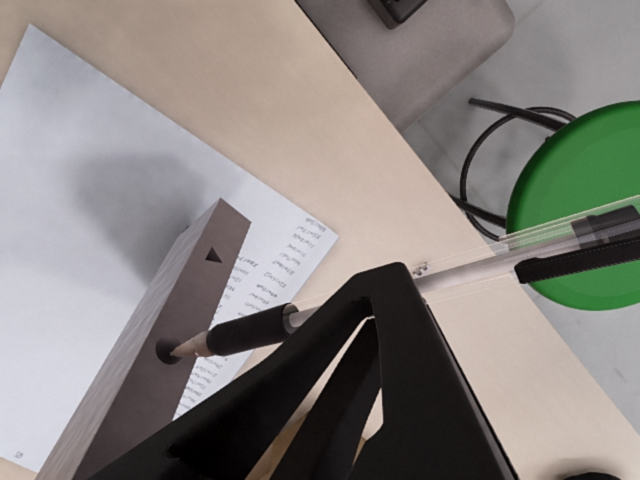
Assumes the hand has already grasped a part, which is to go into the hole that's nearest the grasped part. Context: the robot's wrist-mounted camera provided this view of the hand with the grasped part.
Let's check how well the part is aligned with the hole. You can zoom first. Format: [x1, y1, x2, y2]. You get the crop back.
[80, 270, 210, 400]
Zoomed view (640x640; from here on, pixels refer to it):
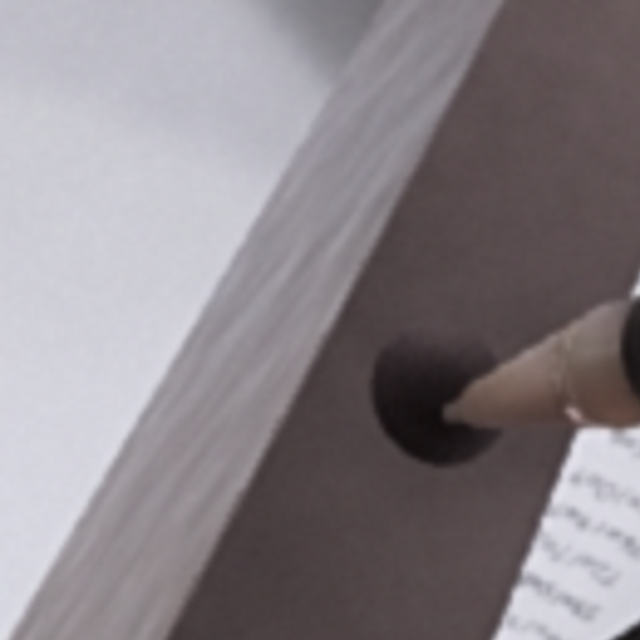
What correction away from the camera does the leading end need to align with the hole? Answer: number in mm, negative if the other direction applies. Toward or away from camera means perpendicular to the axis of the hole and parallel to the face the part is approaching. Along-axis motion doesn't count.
+8
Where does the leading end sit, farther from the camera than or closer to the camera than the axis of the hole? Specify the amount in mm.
Closer, 8 mm
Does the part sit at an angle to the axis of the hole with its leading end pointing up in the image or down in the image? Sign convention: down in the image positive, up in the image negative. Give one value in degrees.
-12.8
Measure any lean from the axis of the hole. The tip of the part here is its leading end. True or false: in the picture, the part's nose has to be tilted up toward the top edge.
False
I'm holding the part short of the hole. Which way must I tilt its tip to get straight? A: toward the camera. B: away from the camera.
B
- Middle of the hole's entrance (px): (441, 393)
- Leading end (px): (446, 414)
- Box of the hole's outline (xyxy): [370, 322, 509, 466]
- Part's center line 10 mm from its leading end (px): (544, 387)
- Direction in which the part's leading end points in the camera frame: [-0.83, 0.31, 0.47]
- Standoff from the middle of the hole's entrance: 10 mm
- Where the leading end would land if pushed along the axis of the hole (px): (376, 461)
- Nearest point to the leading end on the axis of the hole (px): (511, 345)
